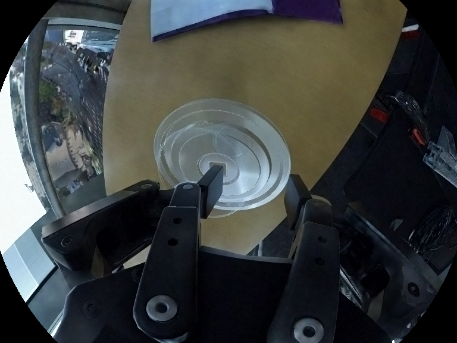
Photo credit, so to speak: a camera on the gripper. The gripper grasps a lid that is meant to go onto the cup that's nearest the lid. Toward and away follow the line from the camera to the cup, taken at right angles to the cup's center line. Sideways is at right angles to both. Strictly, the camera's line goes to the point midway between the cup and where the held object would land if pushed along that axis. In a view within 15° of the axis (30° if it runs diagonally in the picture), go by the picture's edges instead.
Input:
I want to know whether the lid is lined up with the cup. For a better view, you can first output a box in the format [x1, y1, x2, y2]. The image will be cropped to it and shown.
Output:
[100, 0, 380, 280]
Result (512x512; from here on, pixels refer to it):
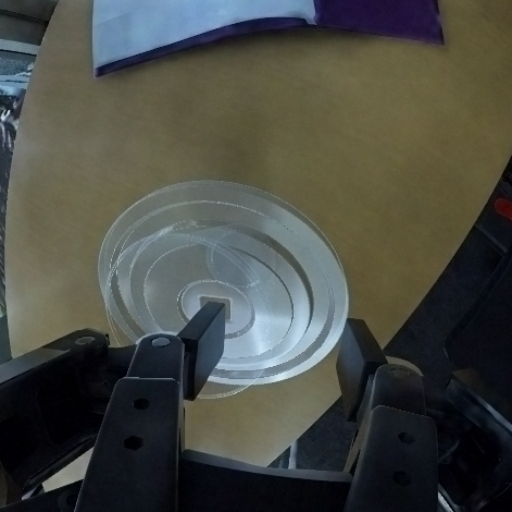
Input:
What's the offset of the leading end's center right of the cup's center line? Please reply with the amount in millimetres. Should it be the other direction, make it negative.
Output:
6
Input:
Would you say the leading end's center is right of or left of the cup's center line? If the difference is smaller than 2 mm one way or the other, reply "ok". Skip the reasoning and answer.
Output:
Right
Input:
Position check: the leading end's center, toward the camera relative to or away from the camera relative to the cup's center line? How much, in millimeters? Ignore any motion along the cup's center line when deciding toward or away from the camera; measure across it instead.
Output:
Toward, 36 mm
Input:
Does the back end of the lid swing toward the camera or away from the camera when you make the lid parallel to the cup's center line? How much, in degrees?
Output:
Toward, 10°
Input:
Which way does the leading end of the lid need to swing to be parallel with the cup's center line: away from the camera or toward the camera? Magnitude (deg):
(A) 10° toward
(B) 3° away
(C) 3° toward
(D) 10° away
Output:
D
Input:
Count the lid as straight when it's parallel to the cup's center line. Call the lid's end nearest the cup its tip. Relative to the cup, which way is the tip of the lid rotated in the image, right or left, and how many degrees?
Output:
Left, 14 degrees
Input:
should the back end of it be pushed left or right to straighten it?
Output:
left
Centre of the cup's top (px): [180, 326]
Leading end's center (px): [218, 302]
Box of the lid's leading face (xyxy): [105, 180, 346, 376]
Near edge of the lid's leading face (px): [304, 214]
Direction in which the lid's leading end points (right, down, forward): [0.18, -0.68, 0.71]
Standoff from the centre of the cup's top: 18 mm
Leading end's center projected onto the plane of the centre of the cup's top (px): [230, 285]
